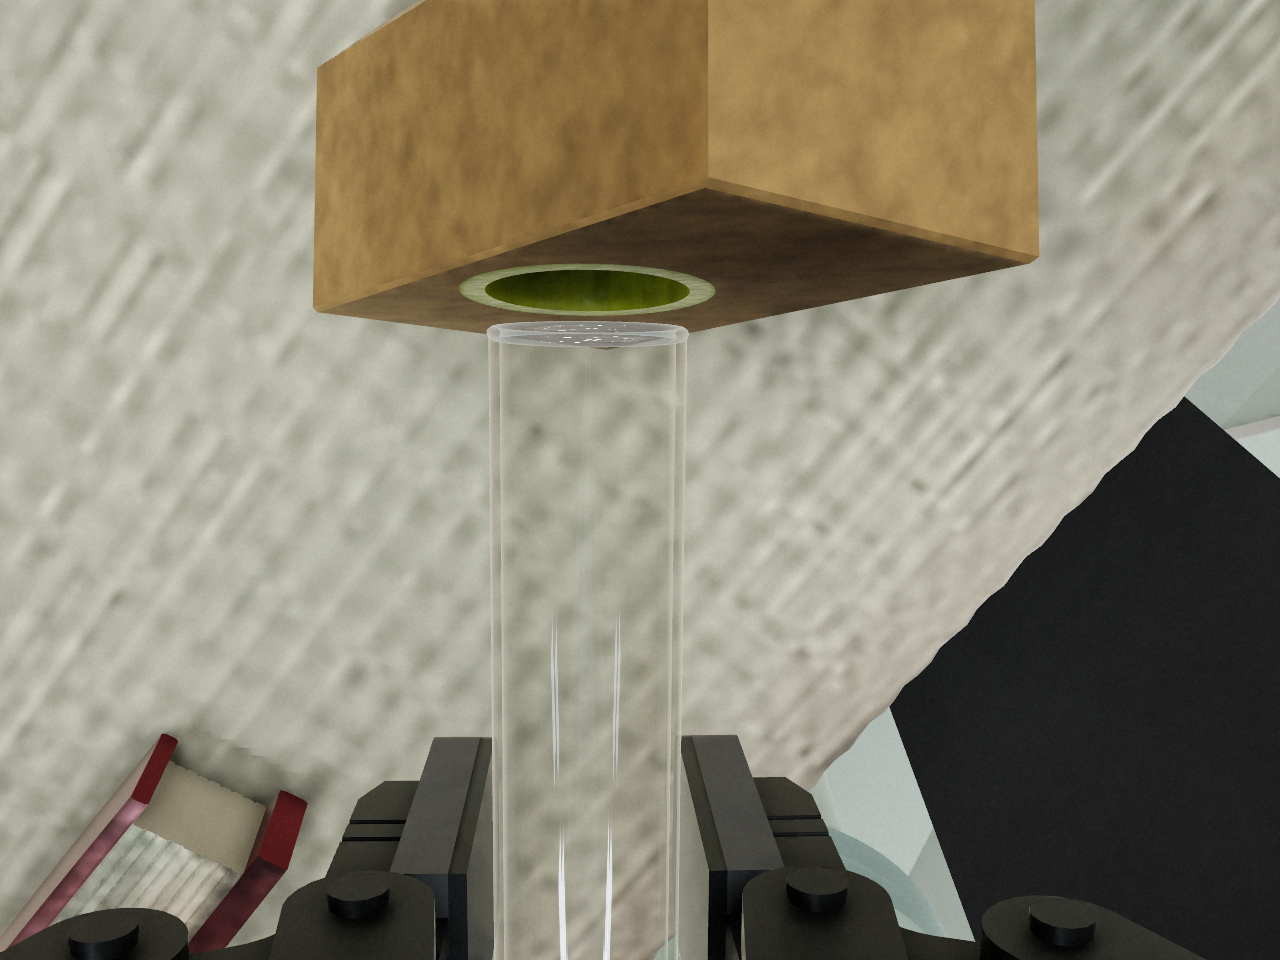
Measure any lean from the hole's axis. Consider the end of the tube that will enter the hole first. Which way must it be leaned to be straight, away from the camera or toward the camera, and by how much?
Away from the camera, 14°
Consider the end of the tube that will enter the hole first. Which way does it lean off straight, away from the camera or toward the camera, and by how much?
Toward the camera, 14°
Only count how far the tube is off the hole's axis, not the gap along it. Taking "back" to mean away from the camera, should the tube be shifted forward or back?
back
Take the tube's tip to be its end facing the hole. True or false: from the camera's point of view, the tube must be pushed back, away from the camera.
True
